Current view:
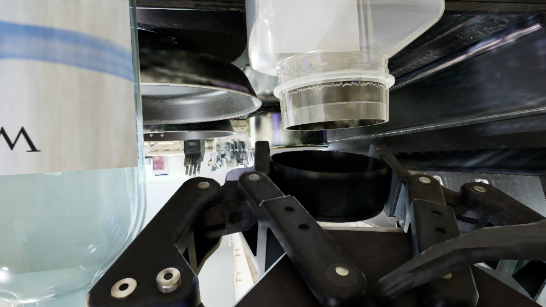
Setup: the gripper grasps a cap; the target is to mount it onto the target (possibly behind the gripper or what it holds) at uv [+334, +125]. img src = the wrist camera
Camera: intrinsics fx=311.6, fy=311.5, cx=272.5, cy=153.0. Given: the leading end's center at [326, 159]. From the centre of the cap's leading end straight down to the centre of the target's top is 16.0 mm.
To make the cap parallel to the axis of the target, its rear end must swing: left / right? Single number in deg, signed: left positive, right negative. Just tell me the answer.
-7
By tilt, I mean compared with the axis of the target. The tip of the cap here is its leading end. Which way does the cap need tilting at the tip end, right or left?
Left
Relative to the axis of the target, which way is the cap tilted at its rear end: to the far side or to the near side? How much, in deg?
10 degrees to the far side
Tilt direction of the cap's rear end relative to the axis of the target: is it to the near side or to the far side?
far side
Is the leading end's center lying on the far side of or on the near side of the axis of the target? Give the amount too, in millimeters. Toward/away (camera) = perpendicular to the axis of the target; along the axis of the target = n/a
Hard to tell from this view: probably between 17.0 mm to the near side and 6.0 mm to the far side. A closer look or another angle would help.
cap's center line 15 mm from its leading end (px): [324, 190]
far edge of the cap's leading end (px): [327, 150]
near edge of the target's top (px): [334, 120]
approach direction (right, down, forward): [-0.06, -1.00, 0.01]
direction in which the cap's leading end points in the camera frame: [0.03, -0.98, -0.18]
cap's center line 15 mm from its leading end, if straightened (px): [328, 191]
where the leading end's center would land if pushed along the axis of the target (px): [324, 125]
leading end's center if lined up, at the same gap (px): [336, 159]
